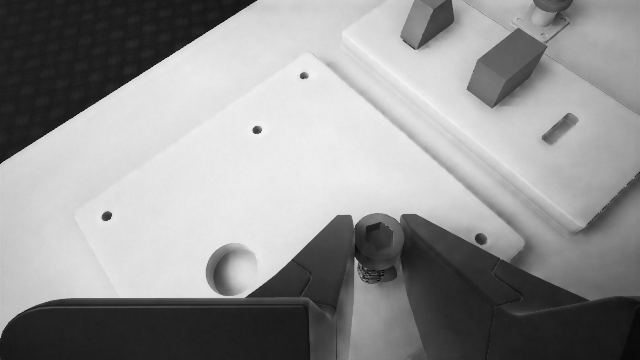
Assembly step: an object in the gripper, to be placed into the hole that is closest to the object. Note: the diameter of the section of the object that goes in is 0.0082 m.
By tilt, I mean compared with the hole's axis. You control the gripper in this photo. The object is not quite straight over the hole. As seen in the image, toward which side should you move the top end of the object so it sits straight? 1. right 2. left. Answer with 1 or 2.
2
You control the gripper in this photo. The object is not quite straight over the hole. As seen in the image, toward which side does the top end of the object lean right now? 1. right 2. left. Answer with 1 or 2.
1
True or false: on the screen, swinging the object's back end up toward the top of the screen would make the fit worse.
True
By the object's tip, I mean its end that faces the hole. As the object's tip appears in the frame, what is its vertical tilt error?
Tip tilted down
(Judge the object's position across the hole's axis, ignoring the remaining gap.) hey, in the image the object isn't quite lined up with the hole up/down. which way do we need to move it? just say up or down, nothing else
up
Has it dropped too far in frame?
Yes
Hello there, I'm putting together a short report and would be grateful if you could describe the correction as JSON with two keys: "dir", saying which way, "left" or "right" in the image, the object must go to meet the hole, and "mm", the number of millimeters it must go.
{"dir": "right", "mm": 5}
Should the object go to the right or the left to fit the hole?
It should go to the right.
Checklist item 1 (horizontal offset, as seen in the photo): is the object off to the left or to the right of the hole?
Left
